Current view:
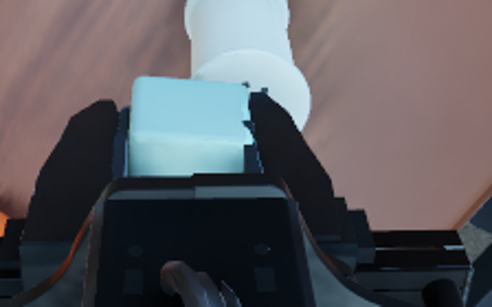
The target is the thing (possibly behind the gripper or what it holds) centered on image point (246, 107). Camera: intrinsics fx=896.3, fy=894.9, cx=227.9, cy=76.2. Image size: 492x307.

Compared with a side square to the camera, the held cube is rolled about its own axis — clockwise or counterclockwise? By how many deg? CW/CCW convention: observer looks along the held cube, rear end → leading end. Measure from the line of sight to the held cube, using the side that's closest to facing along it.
Clockwise, 7°
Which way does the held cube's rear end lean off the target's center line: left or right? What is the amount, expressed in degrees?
Right, 1°
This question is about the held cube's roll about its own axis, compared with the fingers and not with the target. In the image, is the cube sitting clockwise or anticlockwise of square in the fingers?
clockwise
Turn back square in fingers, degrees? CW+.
-5°
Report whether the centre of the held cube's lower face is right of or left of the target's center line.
Left
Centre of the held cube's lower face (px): (186, 124)
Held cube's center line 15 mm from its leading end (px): (187, 163)
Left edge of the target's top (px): (181, 111)
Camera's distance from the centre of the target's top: 20.6 cm
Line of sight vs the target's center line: 32°
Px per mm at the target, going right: 4.4
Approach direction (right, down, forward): [-0.04, -0.50, 0.87]
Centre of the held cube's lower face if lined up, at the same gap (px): (248, 123)
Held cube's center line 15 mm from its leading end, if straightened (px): (186, 164)
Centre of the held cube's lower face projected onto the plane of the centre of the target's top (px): (186, 108)
